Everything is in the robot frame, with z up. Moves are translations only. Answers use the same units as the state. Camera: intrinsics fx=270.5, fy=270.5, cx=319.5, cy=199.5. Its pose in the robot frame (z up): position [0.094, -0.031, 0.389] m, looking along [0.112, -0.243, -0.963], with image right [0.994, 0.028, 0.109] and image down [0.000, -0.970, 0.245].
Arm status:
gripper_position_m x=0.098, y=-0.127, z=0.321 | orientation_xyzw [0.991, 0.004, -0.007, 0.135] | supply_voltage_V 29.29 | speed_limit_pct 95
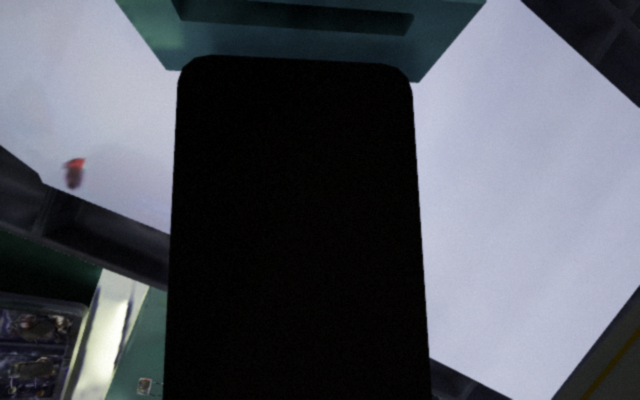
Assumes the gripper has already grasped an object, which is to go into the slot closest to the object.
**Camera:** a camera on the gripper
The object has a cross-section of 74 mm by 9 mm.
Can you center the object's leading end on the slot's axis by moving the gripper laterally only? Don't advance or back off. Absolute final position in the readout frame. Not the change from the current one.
x=0.097, y=-0.125, z=0.326
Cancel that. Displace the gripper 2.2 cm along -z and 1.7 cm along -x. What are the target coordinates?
x=0.081, y=-0.127, z=0.299
